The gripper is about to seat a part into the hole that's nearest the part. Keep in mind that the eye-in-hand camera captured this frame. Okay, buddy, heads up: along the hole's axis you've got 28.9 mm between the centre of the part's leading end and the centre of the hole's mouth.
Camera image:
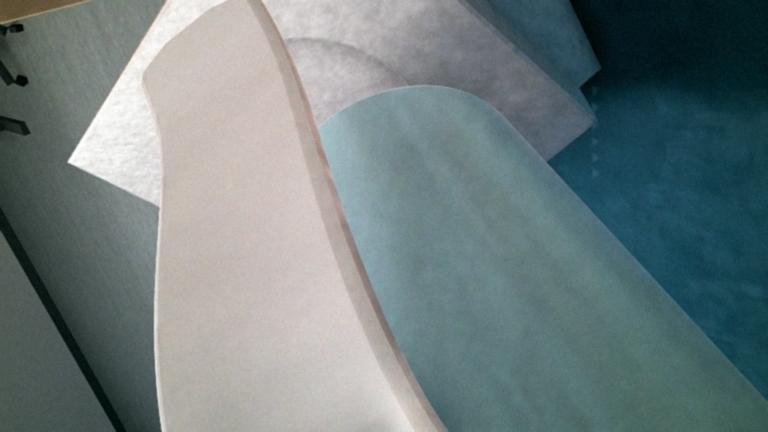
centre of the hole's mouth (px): (311, 146)
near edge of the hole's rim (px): (302, 37)
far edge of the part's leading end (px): (400, 275)
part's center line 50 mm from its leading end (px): (462, 339)
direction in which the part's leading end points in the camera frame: [-0.22, -0.64, 0.74]
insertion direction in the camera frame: [-0.05, -0.68, 0.73]
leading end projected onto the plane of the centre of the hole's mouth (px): (396, 131)
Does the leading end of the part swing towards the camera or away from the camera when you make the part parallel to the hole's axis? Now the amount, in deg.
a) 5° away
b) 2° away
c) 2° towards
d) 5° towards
c
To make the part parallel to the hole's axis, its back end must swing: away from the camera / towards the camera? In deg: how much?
away, 2°
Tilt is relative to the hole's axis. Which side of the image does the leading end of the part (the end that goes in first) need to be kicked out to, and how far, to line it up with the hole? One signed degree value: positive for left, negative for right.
-10°
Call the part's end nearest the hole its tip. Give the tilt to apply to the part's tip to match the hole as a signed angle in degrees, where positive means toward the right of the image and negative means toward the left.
+10°
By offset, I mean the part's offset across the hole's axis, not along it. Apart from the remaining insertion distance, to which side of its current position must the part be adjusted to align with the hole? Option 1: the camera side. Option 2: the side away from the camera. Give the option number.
2
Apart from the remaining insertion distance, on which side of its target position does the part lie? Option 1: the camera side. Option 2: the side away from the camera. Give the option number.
1
